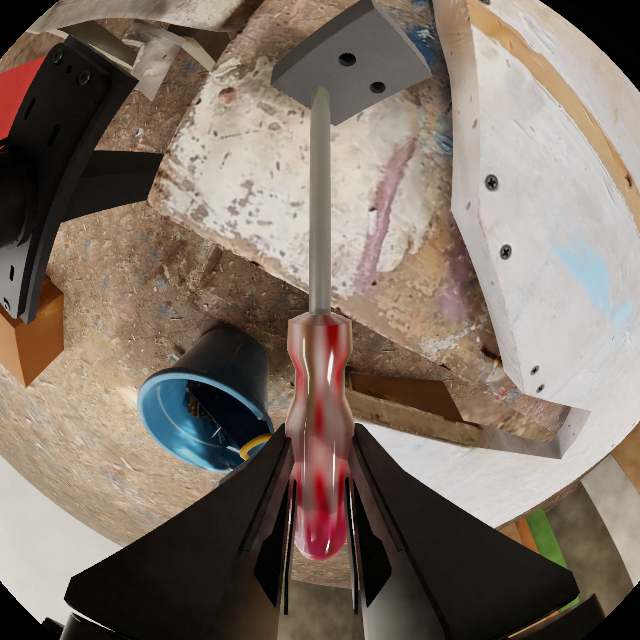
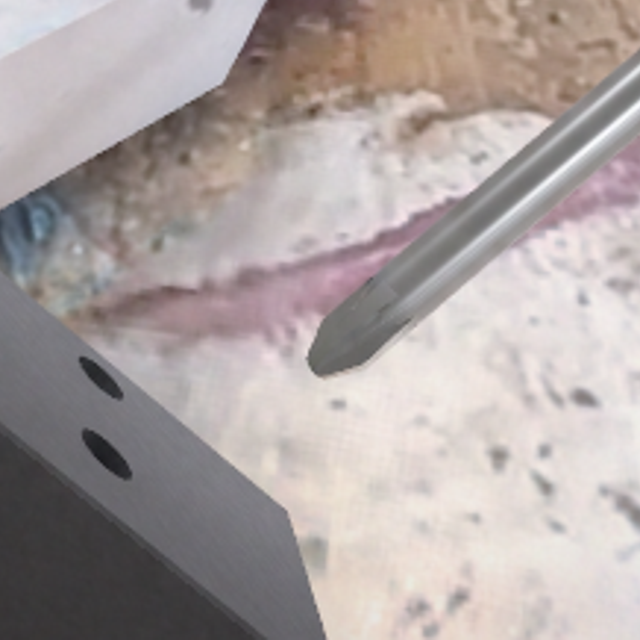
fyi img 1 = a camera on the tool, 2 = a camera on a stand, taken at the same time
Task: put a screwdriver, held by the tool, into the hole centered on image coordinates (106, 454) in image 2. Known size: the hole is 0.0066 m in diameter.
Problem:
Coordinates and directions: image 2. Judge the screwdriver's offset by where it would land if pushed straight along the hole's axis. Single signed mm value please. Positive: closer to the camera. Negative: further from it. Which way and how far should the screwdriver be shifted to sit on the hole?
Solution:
-4.9
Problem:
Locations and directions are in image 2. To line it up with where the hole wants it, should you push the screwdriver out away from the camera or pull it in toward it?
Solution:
Push out
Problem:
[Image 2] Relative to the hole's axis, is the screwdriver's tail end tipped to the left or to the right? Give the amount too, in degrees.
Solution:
6.4° right
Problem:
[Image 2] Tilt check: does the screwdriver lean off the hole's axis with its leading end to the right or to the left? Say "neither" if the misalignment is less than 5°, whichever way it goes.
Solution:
Left
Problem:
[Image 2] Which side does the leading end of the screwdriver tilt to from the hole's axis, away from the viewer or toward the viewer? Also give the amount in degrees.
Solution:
13.0° toward
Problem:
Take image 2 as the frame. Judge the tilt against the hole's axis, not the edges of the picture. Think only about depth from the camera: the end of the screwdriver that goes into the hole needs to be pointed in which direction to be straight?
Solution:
Away from the camera
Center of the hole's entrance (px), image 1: (347, 59)
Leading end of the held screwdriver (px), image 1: (320, 87)
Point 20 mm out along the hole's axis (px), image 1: (351, 89)
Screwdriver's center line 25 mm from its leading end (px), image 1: (320, 151)
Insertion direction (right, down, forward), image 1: [-0.01, -0.99, 0.11]
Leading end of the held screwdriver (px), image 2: (312, 371)
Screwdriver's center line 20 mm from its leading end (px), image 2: (478, 229)
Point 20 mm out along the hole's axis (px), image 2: (248, 302)
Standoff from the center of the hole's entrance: 20.4 mm
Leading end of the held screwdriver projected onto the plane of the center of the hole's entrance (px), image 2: (160, 532)
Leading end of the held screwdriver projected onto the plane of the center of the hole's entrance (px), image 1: (319, 57)
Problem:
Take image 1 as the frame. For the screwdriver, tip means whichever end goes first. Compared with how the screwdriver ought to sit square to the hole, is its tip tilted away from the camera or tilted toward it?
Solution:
Toward it
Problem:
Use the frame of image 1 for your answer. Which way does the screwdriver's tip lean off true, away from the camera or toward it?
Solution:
Toward
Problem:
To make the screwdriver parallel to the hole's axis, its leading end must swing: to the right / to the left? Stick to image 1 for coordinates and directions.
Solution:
Left
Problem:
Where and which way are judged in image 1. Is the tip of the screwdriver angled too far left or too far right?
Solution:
Too far right
